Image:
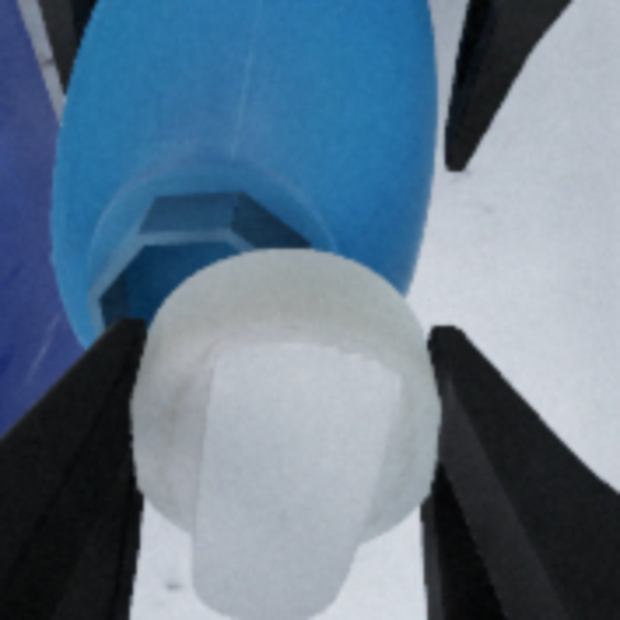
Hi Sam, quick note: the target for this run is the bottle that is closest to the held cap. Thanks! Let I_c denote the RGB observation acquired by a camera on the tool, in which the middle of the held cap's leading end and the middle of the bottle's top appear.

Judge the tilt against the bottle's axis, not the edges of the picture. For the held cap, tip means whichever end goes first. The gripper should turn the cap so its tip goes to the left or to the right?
So the tip goes to the right.
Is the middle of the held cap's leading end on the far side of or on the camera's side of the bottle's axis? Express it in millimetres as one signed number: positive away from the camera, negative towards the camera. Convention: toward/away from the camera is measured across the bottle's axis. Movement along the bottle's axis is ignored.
+1.0
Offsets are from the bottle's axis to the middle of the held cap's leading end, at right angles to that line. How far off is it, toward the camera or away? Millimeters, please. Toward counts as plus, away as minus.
-1.0 mm
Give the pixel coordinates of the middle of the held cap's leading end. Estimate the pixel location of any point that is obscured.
(285, 369)
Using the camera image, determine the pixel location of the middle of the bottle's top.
(199, 330)
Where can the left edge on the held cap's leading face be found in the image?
(144, 343)
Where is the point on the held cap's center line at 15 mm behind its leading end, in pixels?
(284, 458)
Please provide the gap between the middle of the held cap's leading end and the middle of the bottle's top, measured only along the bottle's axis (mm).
2.4
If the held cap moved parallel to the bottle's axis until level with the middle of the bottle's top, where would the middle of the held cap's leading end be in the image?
(287, 358)
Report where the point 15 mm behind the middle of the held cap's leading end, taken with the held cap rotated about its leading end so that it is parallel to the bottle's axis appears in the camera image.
(272, 450)
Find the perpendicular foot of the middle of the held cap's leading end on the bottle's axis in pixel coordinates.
(196, 340)
